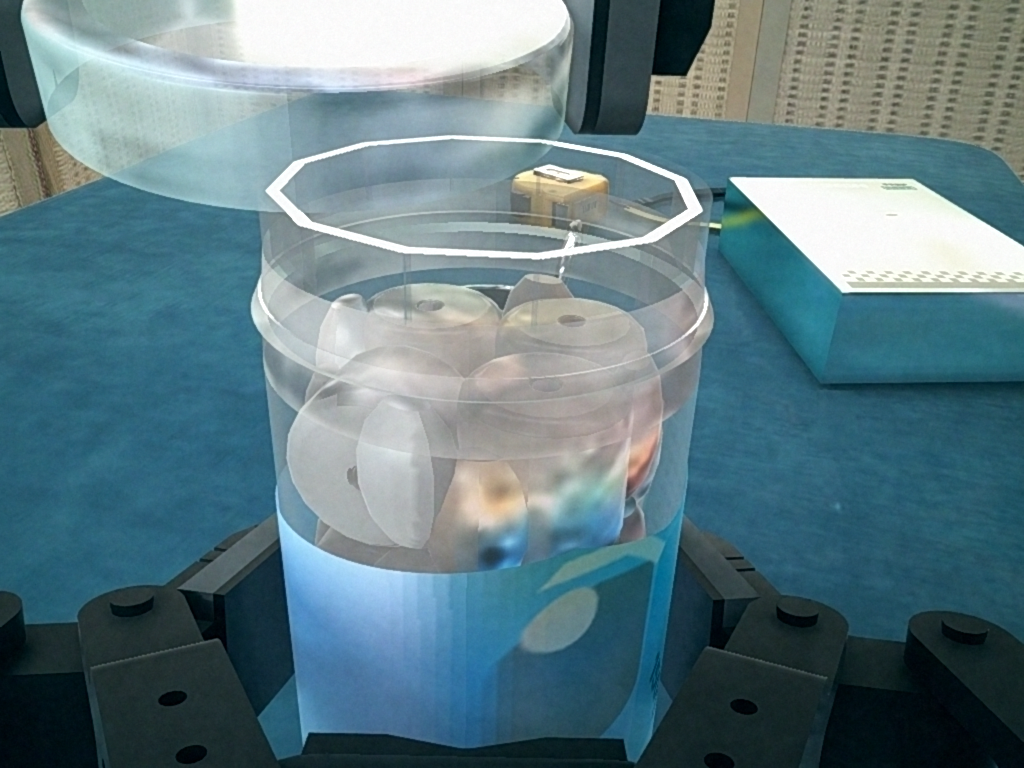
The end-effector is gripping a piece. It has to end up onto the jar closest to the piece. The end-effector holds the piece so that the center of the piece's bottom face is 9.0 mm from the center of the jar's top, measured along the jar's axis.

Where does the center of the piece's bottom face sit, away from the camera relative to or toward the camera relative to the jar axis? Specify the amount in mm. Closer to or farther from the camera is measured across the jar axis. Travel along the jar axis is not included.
Away, 3.6 mm
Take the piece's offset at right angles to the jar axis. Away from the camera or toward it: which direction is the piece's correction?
Toward the camera.
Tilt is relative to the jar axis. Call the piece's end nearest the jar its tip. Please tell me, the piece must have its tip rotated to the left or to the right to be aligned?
To the right.
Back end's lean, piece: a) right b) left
a
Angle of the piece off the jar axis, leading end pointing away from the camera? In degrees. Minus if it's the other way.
+10
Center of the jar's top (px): (492,181)
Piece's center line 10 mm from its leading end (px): (312,1)
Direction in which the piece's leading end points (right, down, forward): [-0.08, 0.78, 0.62]
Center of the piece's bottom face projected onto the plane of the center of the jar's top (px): (324,174)
